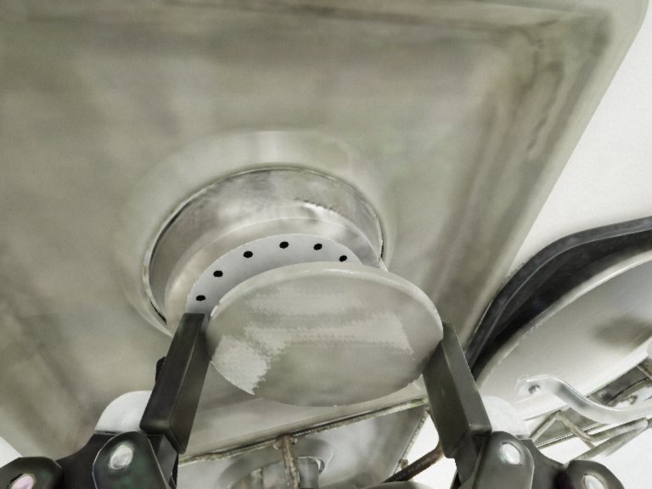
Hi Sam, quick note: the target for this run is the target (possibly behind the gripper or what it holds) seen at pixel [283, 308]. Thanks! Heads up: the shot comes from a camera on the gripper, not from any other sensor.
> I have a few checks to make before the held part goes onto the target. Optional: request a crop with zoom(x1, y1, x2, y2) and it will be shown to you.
zoom(80, 110, 450, 480)
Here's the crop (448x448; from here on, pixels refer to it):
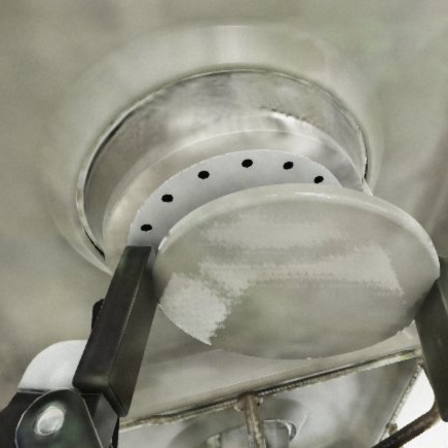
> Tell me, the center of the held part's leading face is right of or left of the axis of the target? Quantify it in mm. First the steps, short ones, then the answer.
Leading end at [296, 282], target at [246, 240]
Gap along the axis ≈ 14.7 mm
Pushed straight on, it lands at [283, 245]
Its miss has a component of 34.3 px right
Scale that way ≈ 3.19 px/mm
Offset = 34.3 / 3.19 = 10.8 mm
Answer: Right, 10.8 mm
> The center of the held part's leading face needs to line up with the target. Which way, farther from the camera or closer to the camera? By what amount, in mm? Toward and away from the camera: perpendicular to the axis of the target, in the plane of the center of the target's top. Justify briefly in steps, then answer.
Leading end at [296, 282], target at [246, 240]
Gap along the axis ≈ 14.7 mm
Pushed straight on, it lands at [283, 245]
Its miss has a component of 15.9 px farther from the camera
Scale that way ≈ 2.06 px/mm
Offset = 15.9 / 2.06 = 7.7 mm
Answer: Closer, 7.7 mm
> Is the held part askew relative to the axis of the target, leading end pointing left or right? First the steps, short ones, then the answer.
Leading end at [296, 282]
10 mm back along its center line: [297, 313]
If it were straight, that would be at [306, 311]
The difference has a component of 9.5 px left
At about 3.61 px/mm, that's 9.5 / 3.61 = 2.6 mm
Its tail end leans asin(2.6 / 10) = 15° that way, so its leading end points right
Answer: Right
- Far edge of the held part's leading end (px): [312, 346]
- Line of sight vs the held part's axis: 57 deg
